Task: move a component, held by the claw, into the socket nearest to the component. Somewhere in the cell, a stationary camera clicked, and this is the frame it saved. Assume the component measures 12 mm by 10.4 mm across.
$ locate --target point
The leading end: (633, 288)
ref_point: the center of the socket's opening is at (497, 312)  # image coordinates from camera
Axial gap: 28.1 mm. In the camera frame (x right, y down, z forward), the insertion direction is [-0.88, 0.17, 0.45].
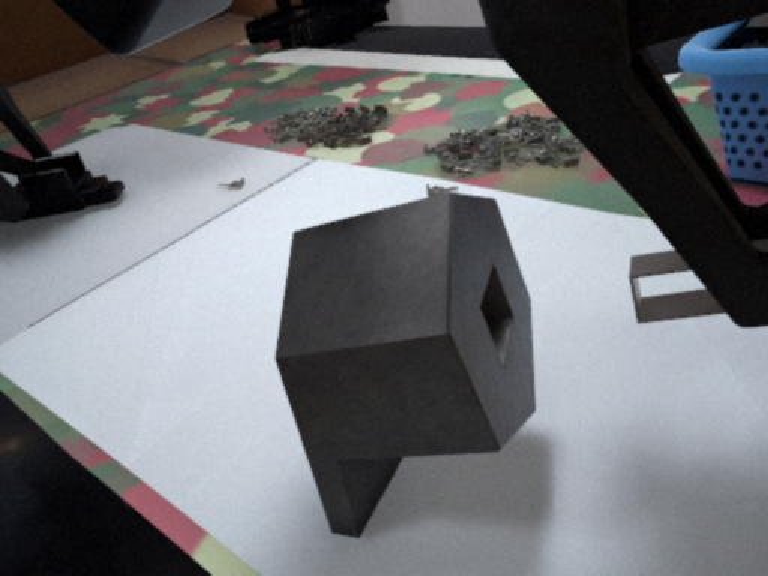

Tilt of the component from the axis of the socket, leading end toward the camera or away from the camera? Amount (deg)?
toward, 1°

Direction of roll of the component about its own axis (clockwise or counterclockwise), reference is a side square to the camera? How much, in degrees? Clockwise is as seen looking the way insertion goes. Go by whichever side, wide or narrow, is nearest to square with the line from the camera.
counterclockwise, 22°

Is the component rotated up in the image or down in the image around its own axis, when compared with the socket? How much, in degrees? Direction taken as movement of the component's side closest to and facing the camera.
up, 13°

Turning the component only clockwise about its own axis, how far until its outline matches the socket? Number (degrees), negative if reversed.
-13

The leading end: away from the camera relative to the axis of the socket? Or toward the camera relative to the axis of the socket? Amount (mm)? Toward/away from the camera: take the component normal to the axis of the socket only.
away, 5 mm
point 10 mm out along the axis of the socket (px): (542, 305)
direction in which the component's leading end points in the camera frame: [-0.89, 0.14, 0.44]
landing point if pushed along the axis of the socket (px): (503, 309)
